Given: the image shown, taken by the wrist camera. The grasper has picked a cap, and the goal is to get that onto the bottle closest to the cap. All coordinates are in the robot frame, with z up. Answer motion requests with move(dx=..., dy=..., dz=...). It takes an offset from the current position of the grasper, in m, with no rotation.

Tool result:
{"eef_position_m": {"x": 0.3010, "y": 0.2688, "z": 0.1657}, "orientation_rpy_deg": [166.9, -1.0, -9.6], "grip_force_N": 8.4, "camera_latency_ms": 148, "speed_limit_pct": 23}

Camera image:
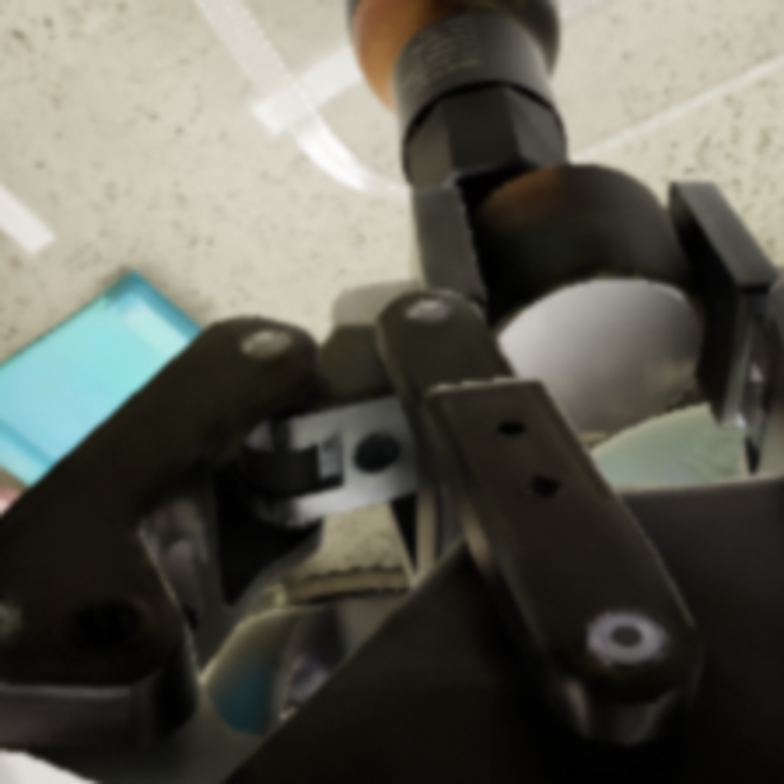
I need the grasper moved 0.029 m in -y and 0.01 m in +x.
move(dx=0.0100, dy=-0.0290, dz=0.0000)
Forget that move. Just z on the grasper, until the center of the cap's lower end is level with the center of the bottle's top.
move(dx=0.0000, dy=0.0000, dz=-0.0094)
